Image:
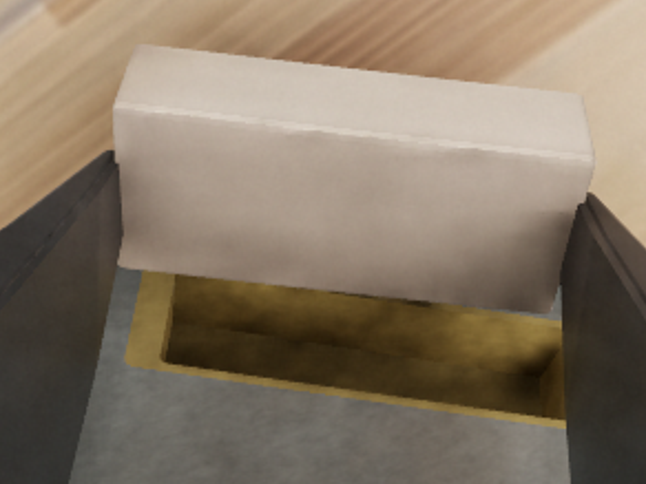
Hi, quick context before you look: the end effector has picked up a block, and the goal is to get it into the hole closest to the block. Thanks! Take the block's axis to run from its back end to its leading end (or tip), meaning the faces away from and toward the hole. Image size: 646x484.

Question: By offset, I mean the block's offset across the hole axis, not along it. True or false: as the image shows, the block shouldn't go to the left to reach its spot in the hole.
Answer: True
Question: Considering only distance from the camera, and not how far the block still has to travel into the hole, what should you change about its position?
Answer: Move it closer to the camera
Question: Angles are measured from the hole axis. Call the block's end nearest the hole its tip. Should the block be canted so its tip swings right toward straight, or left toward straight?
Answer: Left
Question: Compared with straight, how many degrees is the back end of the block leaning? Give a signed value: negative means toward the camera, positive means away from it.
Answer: +13°
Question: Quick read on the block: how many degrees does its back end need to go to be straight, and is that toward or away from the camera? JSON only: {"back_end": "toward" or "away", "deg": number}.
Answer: {"back_end": "toward", "deg": 13}
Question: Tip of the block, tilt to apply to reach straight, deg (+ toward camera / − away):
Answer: -13°
